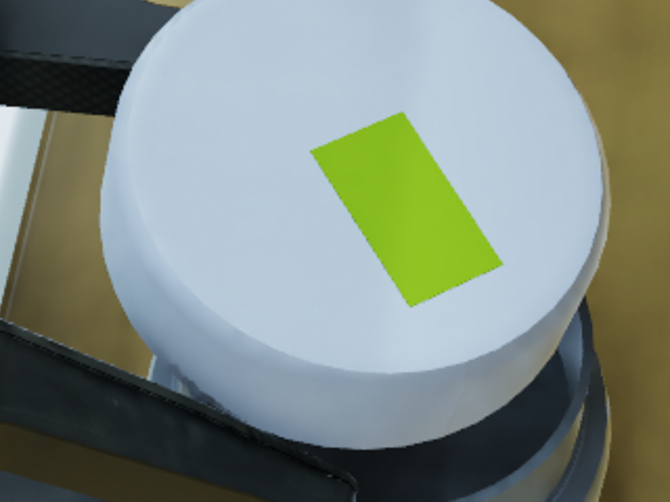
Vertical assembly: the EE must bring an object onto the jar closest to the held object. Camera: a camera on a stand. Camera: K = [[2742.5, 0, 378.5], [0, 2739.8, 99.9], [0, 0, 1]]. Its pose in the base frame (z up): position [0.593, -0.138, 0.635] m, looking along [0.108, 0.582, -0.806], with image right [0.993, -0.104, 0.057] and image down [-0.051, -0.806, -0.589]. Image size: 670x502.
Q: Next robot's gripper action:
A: Swing the object's top 7 degrees left and 4 degrees to the far side, pivoting on its bottom. Move the object 5.3 mm right and 3.3 mm to the near side. Then slide it straight on.
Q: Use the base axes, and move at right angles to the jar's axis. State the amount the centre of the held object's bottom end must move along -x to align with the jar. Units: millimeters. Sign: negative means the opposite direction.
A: -4.6
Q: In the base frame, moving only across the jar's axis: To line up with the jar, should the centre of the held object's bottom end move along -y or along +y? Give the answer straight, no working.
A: -y
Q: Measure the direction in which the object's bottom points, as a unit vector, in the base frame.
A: [-0.11, 0.08, -0.99]
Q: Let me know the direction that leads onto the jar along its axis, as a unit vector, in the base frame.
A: [0.00, 0.00, -1.00]
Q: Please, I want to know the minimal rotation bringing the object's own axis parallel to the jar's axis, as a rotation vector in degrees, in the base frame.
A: [-5, -6, 0]
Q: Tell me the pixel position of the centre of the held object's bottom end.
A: [342, 229]
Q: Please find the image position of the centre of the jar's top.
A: [387, 332]
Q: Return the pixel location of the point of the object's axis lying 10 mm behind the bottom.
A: [360, 177]
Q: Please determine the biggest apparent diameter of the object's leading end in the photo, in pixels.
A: 487
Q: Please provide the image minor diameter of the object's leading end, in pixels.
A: 417
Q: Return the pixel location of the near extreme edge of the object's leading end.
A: [317, 450]
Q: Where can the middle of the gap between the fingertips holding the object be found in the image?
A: [393, 295]
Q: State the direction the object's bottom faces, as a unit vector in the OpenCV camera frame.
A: [-0.17, 0.52, 0.83]
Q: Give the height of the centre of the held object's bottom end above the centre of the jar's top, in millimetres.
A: 12.5
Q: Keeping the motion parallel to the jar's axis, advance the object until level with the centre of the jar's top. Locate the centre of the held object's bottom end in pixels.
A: [336, 299]
